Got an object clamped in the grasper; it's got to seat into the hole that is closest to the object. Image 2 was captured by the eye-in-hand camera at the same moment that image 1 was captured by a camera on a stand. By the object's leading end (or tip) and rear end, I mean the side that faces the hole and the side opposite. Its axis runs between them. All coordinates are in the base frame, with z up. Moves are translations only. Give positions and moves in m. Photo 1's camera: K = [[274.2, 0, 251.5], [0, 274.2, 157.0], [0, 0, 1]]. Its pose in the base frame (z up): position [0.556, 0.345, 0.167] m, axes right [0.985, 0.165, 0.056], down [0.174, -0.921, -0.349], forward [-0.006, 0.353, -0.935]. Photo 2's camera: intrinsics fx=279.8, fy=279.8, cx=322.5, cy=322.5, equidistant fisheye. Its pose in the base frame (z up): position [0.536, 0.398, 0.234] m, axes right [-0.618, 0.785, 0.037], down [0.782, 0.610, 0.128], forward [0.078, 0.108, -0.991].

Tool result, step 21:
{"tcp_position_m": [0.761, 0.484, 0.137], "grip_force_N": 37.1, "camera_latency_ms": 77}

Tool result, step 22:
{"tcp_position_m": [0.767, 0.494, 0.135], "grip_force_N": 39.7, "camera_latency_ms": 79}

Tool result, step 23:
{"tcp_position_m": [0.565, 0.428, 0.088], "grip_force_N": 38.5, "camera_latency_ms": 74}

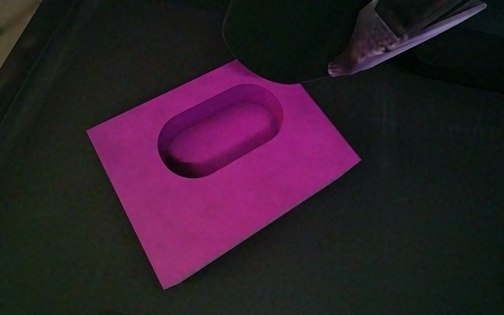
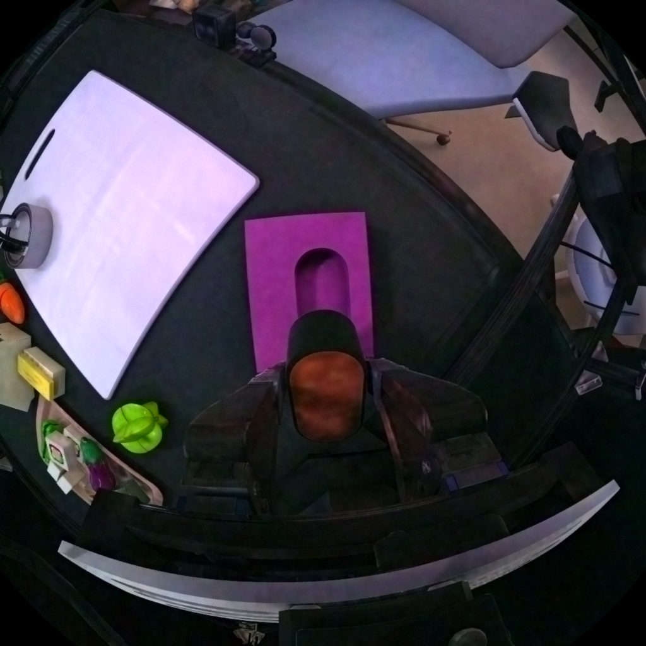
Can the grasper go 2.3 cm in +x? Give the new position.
[0.588, 0.428, 0.088]

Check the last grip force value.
38.5 N

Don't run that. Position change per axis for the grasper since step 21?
[-0.196, -0.056, -0.049]
